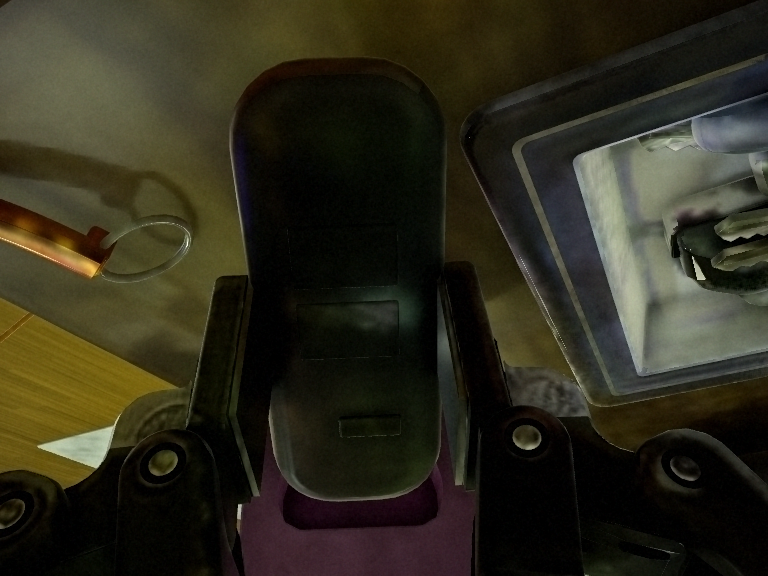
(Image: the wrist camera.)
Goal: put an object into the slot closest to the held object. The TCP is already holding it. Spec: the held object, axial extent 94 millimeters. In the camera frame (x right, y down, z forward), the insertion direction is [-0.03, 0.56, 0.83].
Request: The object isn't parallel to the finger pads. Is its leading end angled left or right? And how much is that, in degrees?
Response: left, 1°

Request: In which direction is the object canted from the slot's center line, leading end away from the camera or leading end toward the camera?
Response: toward

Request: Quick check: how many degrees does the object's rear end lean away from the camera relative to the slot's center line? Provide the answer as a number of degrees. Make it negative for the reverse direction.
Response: 27

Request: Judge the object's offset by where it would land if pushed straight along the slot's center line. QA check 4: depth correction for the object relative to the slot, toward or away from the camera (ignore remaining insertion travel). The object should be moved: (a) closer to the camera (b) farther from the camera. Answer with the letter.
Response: b

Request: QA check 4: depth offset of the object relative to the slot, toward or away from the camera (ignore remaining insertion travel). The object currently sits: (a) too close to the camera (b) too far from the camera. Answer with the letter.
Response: a

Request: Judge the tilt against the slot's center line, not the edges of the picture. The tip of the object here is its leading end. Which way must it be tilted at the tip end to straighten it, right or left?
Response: left

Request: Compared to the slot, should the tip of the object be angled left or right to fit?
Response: Left.

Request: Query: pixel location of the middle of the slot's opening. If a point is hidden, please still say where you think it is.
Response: [360, 489]

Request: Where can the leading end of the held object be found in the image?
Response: [360, 488]

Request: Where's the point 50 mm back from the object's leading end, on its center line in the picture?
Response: [348, 298]

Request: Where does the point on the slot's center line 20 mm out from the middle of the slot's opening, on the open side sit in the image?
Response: [360, 463]

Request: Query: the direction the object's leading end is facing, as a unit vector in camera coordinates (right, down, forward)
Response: [0.03, 0.88, 0.48]

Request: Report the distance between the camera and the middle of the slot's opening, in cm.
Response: 17.2 cm

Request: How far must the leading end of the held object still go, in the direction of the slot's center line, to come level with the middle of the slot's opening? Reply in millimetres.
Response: 16.1 mm

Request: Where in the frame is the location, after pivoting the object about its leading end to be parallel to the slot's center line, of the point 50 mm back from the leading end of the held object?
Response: [360, 397]

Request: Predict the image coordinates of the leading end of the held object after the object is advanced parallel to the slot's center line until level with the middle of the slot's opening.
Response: [360, 507]
